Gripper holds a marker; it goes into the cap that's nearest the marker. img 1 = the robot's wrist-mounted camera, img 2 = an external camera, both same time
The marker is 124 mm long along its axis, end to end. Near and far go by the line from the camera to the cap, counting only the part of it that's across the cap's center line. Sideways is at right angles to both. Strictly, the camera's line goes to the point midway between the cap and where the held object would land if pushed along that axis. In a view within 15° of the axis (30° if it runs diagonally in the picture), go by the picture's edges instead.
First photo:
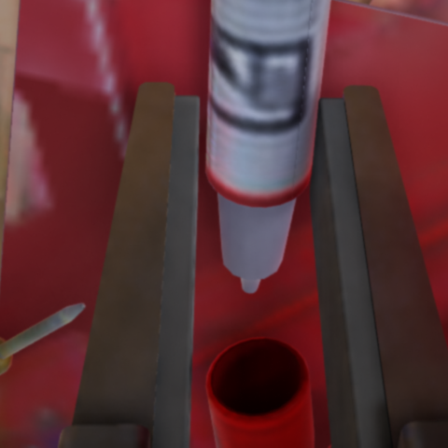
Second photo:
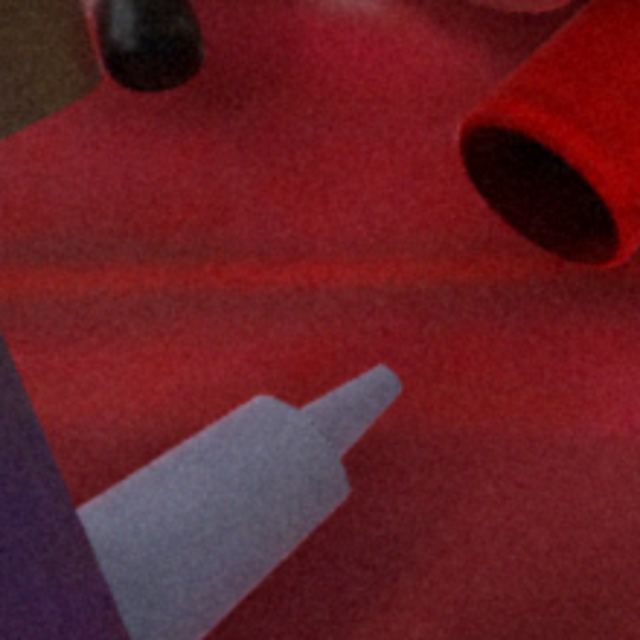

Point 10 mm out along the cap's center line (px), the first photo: (252, 330)
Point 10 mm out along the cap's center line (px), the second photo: (446, 293)
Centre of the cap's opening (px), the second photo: (539, 196)
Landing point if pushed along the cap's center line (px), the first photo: (258, 360)
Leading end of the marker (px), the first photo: (249, 287)
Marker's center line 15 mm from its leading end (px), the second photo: (183, 538)

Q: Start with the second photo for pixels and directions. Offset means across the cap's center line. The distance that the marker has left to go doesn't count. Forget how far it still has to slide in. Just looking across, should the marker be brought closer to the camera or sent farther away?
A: closer

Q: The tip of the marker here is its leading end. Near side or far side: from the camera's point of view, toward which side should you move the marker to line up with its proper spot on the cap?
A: Near side
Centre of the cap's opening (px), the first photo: (257, 376)
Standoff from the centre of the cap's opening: 15.9 mm
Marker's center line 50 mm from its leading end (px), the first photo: (273, 18)
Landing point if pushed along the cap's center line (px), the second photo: (542, 219)

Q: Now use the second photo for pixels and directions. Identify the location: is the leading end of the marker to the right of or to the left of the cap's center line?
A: Right

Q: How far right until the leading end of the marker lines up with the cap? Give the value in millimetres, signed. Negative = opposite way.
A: -1.3
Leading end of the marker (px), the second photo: (390, 378)

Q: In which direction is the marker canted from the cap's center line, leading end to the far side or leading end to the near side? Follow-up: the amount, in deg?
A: Far side, 0.4°

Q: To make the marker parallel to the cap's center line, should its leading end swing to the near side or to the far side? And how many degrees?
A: Near side, 0.4°

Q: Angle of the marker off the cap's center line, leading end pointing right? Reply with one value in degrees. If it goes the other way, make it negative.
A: 9.4

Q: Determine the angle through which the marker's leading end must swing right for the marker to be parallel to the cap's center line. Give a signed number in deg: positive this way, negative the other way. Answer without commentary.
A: -9.4
